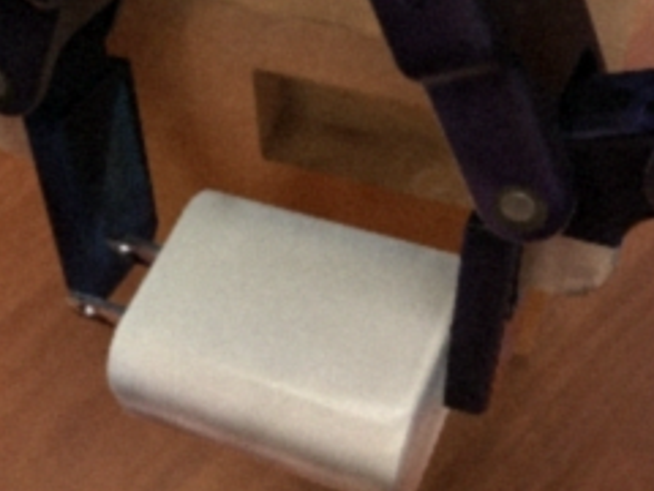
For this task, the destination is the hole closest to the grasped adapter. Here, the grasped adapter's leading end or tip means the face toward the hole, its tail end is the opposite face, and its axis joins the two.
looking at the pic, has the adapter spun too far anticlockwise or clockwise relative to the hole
anticlockwise
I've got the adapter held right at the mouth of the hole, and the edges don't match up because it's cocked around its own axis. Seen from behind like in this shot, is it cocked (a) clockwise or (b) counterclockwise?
b
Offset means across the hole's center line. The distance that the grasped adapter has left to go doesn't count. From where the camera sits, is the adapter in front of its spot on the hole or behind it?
in front
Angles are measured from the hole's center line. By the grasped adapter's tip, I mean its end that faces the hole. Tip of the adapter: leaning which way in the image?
Right
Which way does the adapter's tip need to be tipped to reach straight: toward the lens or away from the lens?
Away from the lens, by 1.5°.
